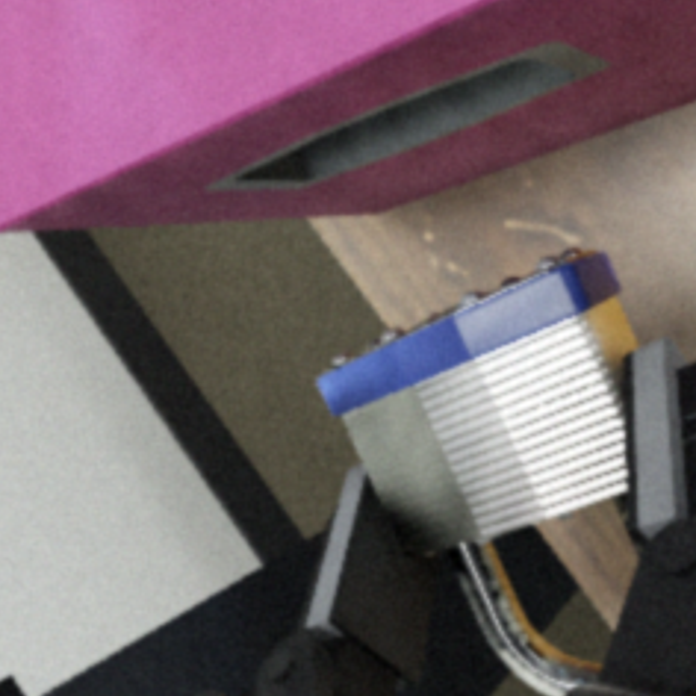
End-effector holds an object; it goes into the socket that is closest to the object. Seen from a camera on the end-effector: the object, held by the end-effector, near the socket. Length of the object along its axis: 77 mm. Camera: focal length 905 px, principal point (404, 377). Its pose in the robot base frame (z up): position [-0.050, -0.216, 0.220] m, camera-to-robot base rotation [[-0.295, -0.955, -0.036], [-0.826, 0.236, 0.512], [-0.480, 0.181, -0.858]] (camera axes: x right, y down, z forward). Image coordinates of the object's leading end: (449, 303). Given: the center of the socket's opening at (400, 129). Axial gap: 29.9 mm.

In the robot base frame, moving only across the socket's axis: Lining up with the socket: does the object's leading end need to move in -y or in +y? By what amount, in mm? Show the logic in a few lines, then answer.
Move right ≈ -0.3 mm, along [-0.03, -0.89, -0.45]
Move away from the camera ≈ -4.6 mm, along [0.02, 0.45, -0.89]
y: -0.3 × -0.89 + -4.6 × 0.45 = -1.8 mm
So: -y, 1.8 mm
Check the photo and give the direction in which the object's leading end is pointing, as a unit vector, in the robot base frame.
[0.99, 0.11, 0.04]
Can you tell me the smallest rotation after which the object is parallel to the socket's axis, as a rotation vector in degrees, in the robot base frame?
[0, 2, -8]
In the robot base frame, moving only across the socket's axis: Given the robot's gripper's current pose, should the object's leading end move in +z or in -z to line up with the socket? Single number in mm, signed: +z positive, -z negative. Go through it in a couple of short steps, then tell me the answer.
Move right ≈ -0.3 mm, along [-0.03, -0.89, -0.45]
Move away from the camera ≈ -4.6 mm, along [0.02, 0.45, -0.89]
z: -0.3 × -0.45 + -4.6 × -0.89 = 4.2 mm
So: +4.2
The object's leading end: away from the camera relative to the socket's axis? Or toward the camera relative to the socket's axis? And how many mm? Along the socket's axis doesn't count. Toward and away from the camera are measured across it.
Hard to tell from this view: somewhere between 2.0 mm away and 12.0 mm away. I'd look again from closer, or from another side.
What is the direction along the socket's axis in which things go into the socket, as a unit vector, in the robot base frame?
[1.00, -0.04, 0.00]
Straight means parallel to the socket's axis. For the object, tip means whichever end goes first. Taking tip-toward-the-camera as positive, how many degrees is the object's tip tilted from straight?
-2 degrees
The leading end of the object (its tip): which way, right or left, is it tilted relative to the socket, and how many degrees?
Left, 9°
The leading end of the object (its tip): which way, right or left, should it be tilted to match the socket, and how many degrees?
Right, 9°
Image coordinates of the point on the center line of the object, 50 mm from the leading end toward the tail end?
(566, 566)
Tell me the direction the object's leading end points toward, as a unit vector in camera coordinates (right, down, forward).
[-0.41, -0.91, -0.02]
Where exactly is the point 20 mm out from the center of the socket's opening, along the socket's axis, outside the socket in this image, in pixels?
(432, 246)
